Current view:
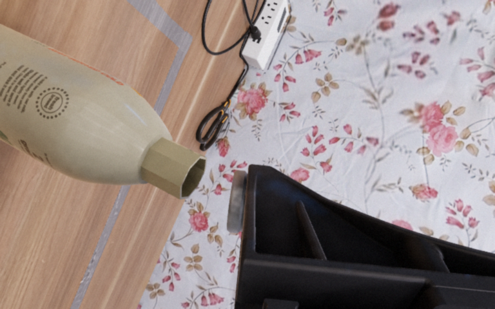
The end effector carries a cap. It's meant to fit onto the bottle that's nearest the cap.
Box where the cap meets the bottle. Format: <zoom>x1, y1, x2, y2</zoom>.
<zoom>150, 140, 260, 250</zoom>
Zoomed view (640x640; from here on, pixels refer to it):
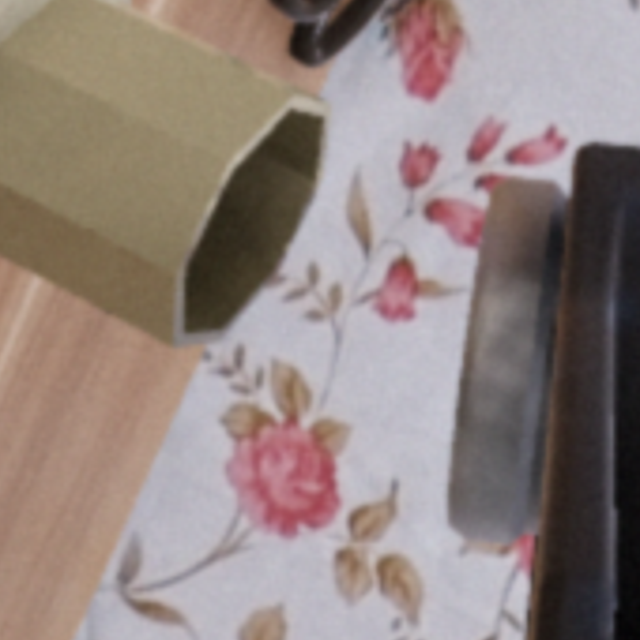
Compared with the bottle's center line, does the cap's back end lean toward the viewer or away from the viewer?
Away
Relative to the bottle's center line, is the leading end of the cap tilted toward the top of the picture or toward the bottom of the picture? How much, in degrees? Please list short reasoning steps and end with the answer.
Leading end at [471, 352]
10 mm back along its center line: [579, 366]
If it were straight, that would be at [567, 402]
The difference has a component of 37.1 px toward the top of the picture
At about 11.02 px/mm, that's 37.1 / 11.02 = 3.4 mm
Its back end leans asin(3.4 / 10) = 20° that way, so its leading end points toward the bottom of the picture
So: 20° down
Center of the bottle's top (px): [255, 222]
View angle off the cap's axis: 87°
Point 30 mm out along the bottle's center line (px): [532, 364]
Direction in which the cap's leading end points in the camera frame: [-0.99, -0.12, 0.02]
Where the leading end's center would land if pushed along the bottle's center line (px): [247, 237]
